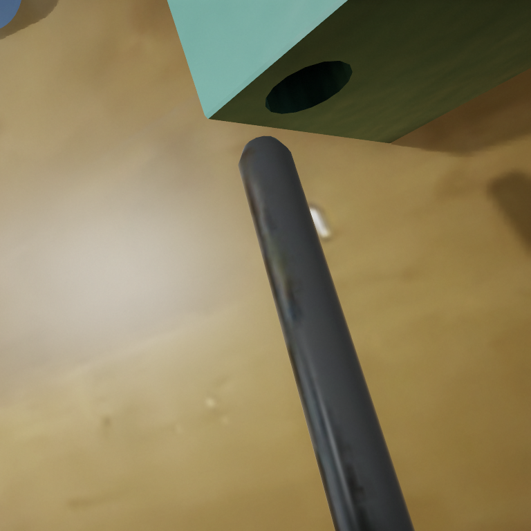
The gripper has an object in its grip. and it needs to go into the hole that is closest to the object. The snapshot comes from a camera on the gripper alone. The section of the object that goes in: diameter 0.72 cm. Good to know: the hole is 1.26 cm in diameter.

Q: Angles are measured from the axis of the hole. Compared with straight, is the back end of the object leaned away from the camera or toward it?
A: Toward the camera
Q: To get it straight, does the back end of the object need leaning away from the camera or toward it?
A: Away from the camera
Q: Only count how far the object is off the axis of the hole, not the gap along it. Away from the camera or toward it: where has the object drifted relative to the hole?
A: Toward it
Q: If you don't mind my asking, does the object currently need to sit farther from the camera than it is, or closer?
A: farther
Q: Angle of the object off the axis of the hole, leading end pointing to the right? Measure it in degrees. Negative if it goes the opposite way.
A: 0
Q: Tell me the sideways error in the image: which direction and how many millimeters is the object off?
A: Left, 8.6 mm
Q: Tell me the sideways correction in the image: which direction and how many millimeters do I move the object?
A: Right, 8.6 mm
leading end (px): (260, 148)
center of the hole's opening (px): (308, 89)
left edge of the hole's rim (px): (265, 106)
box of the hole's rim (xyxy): [265, 61, 351, 113]
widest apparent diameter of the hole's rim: 93 px
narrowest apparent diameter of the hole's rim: 39 px
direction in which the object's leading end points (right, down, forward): [-0.24, -0.90, 0.35]
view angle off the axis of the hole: 66 degrees
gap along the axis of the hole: 6.7 mm
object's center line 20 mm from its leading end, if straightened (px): (309, 292)
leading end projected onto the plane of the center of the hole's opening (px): (245, 101)
